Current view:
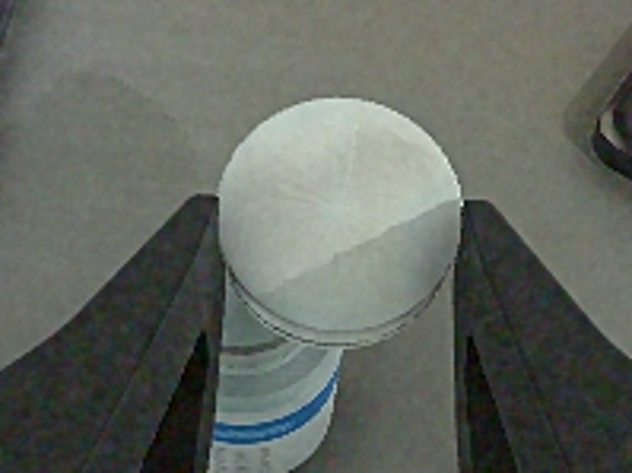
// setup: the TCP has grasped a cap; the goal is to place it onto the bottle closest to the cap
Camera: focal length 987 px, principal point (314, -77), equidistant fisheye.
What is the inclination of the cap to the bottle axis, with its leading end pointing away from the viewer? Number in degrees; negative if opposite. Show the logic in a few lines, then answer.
If it were straight, the cap would be seen about 34° from end-on
It's seen about 13° from end-on
Its tail end leans 34 - 13 = 21° toward the viewer, so its leading end points away from the viewer
Answer: +21
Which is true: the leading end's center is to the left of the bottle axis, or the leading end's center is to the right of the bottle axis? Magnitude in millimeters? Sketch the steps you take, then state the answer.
Leading end at (336, 235), bottle at (239, 284)
Gap along the axis ≈ 14.8 mm
Pushed straight on, it lands at (329, 298)
Its miss has a component of 90.1 px to the right
Scale that way ≈ 7.69 px/mm
Offset = 90.1 / 7.69 = 11.7 mm
Answer: 11.7 mm right
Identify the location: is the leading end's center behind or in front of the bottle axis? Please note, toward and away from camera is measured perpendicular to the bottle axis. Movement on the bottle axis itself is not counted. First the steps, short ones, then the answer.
Leading end at (336, 235), bottle at (239, 284)
Gap along the axis ≈ 14.8 mm
Pushed straight on, it lands at (329, 298)
Its miss has a component of 9.5 px toward the viewer
Scale that way ≈ 6.44 px/mm
Offset = 9.5 / 6.44 = 1.5 mm
Answer: In front
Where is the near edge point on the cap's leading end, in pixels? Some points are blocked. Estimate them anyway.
(334, 349)
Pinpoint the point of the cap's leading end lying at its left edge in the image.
(220, 231)
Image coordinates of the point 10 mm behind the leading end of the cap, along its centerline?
(339, 214)
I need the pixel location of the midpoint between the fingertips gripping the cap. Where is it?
(340, 240)
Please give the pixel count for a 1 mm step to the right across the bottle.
7.7
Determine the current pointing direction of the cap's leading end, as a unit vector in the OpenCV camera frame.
[-0.01, 0.52, 0.85]
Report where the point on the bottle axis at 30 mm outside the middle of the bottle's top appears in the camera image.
(236, 140)
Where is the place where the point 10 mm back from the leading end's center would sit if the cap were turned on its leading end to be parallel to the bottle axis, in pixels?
(341, 185)
